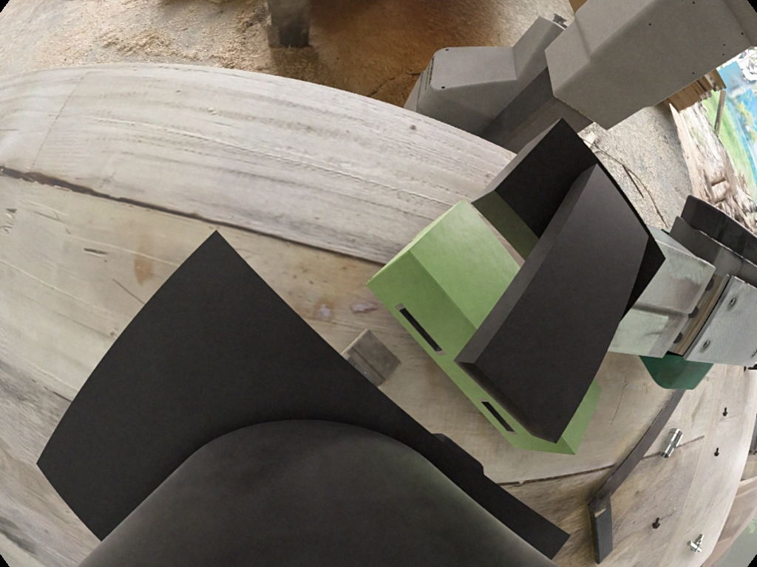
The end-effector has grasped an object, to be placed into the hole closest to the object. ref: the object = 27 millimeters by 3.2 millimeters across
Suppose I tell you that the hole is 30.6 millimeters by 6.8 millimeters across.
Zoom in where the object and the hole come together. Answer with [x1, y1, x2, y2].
[330, 260, 460, 390]
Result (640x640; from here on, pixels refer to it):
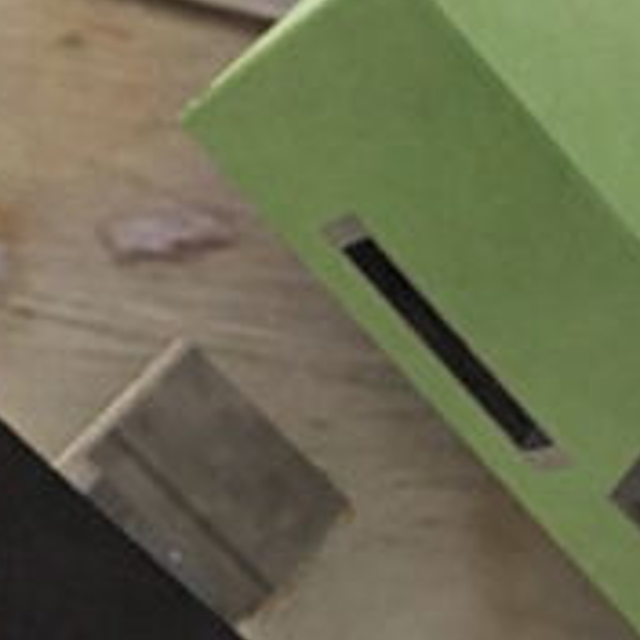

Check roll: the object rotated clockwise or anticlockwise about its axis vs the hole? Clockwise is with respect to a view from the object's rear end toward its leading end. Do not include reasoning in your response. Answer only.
Anticlockwise

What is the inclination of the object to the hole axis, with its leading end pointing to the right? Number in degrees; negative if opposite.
0

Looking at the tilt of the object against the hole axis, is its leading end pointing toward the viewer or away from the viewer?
Away

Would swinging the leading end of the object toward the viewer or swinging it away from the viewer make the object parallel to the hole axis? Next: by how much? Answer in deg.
Toward, 4°

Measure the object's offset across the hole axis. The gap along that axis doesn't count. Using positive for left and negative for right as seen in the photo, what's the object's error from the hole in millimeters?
+8.9 mm

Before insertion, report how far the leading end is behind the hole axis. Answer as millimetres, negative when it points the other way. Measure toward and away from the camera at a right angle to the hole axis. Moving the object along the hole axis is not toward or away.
10.8
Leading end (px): (268, 425)
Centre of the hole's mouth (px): (448, 348)
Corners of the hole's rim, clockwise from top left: (339, 248), (369, 235), (556, 446), (522, 452)
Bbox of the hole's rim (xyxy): [339, 235, 556, 452]
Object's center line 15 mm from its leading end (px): (180, 521)
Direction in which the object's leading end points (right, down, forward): [0.62, -0.58, 0.53]
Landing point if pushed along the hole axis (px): (358, 327)
